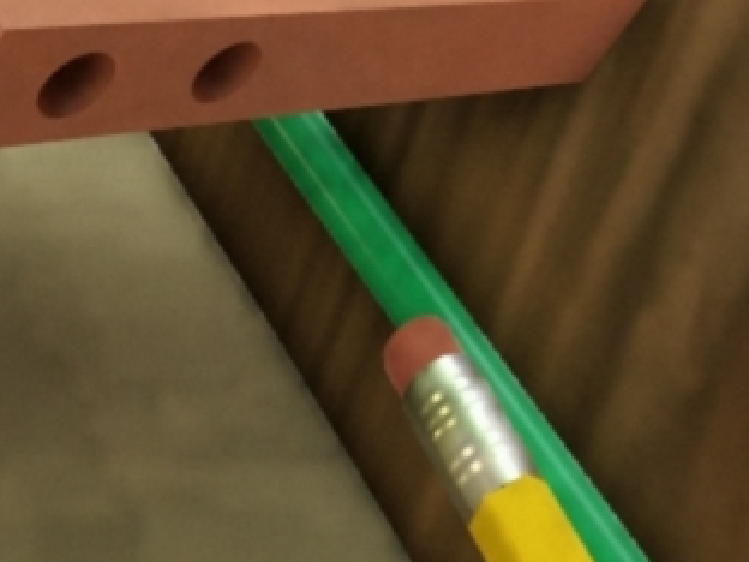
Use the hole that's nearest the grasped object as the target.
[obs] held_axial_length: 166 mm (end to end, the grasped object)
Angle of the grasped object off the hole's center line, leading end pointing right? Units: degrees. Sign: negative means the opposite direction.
4
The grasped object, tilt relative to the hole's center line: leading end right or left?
Right
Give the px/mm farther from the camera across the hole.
5.2
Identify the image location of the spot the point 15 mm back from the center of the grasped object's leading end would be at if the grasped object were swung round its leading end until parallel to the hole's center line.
(508, 480)
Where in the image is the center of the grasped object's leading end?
(411, 337)
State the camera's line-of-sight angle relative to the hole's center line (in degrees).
59
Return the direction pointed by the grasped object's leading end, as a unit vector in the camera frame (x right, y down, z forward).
[-0.39, -0.61, 0.68]
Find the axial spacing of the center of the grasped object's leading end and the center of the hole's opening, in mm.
32.9
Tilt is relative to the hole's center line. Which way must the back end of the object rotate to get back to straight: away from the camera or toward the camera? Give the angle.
Away from the camera, 15°
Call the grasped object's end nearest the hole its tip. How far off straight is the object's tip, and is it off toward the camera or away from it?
15°, away from the camera
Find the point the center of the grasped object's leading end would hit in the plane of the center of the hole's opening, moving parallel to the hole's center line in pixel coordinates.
(229, 70)
